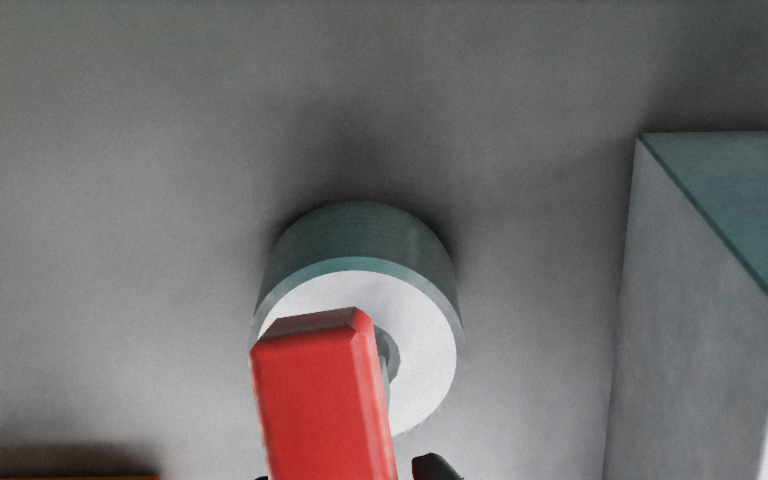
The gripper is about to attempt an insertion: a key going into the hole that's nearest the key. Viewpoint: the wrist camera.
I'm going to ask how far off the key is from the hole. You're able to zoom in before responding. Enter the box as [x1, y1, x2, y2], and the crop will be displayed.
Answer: [240, 160, 530, 450]
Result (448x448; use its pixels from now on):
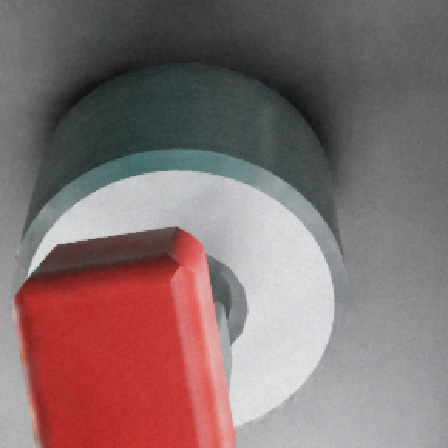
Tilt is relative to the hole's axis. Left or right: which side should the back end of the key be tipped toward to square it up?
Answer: Right
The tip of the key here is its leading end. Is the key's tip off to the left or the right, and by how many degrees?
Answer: The right, 3°
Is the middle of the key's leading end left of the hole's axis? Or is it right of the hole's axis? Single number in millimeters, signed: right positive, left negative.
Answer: 2
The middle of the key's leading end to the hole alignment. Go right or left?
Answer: left
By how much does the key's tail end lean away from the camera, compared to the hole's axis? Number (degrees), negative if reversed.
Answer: -20
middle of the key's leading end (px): (197, 335)
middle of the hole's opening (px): (179, 308)
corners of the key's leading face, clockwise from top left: (160, 309), (223, 299), (233, 361), (171, 371)
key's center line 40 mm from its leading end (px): (177, 431)
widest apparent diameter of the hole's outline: 127 px
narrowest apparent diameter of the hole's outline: 107 px
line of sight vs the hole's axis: 32°
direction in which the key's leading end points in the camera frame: [0.03, -0.08, 1.00]
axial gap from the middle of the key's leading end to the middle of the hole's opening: 5 mm
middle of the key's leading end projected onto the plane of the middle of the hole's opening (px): (197, 313)
